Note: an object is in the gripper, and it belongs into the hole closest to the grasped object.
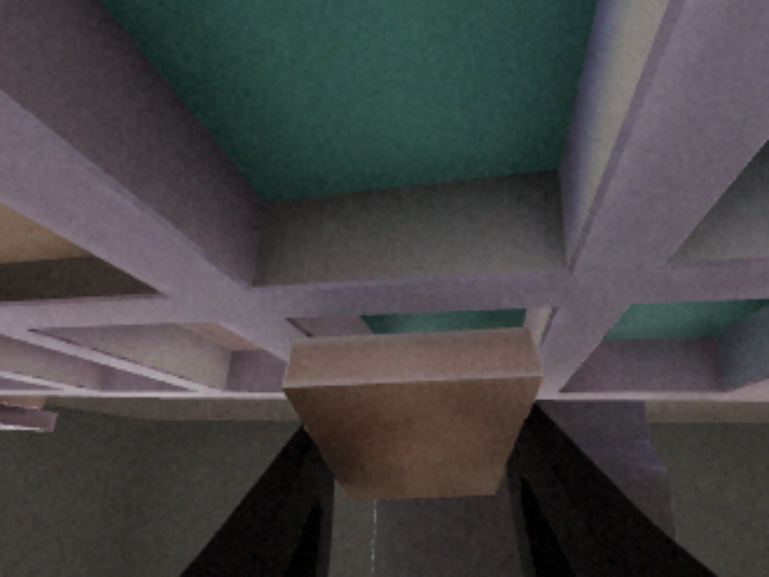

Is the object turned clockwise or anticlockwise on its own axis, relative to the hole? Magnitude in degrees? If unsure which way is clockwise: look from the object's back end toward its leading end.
clockwise, 8.5°
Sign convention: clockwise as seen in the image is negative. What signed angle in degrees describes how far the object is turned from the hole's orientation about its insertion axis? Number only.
-8.5
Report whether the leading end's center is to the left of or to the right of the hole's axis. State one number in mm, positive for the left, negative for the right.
4.0
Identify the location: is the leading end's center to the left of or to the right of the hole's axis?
left
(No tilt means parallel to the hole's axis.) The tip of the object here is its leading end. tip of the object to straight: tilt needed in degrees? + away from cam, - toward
-20.7°
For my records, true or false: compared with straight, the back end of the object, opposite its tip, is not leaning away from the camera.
True
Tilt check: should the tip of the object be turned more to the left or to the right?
right
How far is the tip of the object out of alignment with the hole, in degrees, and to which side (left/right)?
4.0 degrees, left
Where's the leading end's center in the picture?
(416, 412)
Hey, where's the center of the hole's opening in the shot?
(436, 364)
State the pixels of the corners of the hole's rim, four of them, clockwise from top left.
(285, 318), (555, 306), (522, 390), (381, 391)
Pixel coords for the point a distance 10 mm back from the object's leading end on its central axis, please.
(417, 457)
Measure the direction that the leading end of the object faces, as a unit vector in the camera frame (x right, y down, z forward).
[-0.02, -0.80, 0.59]
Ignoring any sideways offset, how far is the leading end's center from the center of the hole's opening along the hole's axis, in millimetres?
10.7 mm
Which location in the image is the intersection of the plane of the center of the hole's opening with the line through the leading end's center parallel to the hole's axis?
(417, 363)
